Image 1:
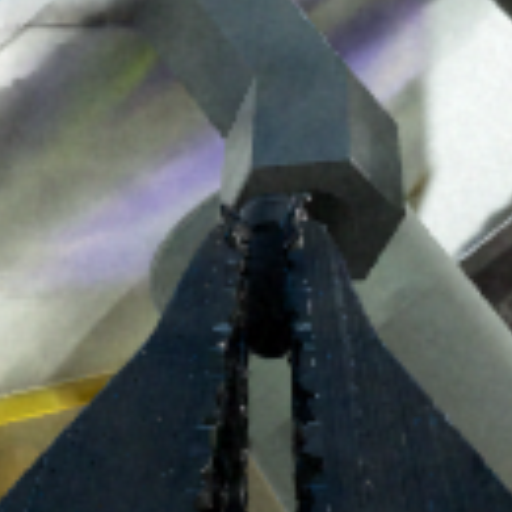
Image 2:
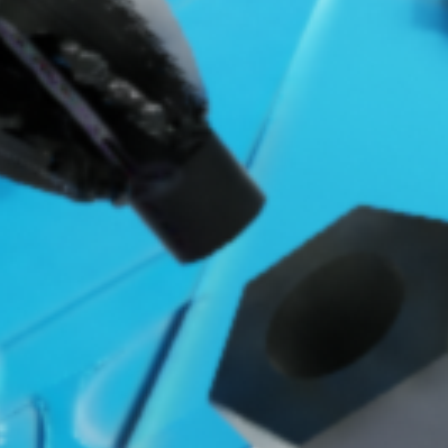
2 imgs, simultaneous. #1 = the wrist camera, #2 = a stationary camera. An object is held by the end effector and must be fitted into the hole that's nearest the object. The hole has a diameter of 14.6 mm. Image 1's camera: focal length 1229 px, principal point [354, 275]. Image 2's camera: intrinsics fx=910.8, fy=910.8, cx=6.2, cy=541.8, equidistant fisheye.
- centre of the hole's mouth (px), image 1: [310, 226]
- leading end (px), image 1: [273, 224]
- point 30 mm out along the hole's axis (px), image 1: [310, 371]
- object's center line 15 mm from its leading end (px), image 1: [271, 281]
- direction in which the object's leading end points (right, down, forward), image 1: [-0.03, -0.55, 0.84]
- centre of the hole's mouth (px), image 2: [333, 313]
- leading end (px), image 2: [221, 228]
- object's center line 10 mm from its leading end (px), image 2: [152, 146]
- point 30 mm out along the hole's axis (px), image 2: [108, 64]
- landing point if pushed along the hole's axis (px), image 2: [274, 288]
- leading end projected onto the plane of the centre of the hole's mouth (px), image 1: [275, 185]
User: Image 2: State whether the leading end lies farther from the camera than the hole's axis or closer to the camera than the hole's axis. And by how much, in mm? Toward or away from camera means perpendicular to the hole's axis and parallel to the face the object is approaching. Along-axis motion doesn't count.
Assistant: 9.3 mm farther
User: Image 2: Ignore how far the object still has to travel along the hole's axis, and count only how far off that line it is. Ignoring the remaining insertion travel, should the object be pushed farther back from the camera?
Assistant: No.
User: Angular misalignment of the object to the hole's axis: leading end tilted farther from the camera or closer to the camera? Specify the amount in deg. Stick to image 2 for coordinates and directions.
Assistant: 10° closer
